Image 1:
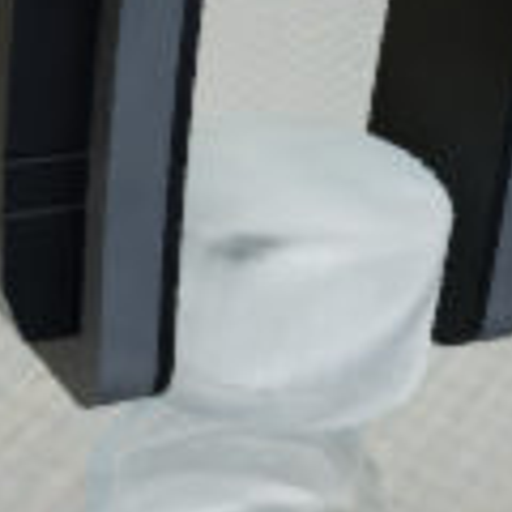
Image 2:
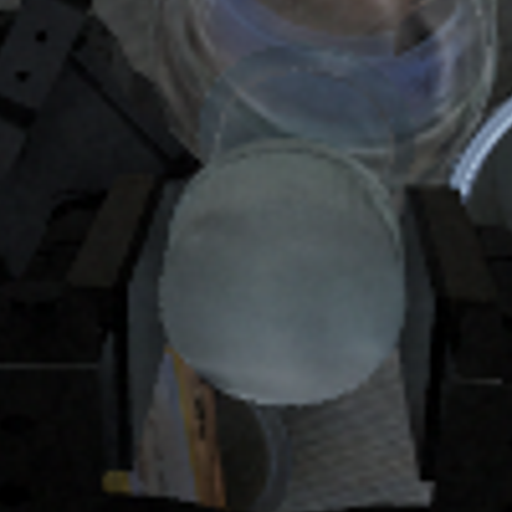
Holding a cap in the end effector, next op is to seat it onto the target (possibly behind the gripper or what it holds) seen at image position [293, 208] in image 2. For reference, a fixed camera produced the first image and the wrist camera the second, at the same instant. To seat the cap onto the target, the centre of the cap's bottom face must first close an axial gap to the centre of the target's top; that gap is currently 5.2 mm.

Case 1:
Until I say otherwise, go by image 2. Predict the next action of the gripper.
Tilt the cap's tail end 2.6° to the left and 10.1° further from the camera, pivoting on its leading end. Shift the cap 2.1 mm nearer to the camera. Then push it straight on.

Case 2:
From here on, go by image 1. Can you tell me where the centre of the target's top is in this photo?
[252, 365]

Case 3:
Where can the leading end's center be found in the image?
[264, 338]

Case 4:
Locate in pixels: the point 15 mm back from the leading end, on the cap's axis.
[285, 188]

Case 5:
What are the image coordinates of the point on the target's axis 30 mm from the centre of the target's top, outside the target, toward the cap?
[302, 93]

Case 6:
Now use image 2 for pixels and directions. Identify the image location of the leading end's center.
[285, 244]

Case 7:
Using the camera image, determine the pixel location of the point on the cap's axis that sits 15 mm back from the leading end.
[280, 304]

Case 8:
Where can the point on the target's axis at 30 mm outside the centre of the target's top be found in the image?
[265, 364]

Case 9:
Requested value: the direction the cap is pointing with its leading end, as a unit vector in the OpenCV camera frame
[0.02, -0.30, 0.95]

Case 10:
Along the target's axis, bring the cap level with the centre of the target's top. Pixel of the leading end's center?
[289, 221]

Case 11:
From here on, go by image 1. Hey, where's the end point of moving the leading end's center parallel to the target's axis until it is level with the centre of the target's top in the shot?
[257, 380]
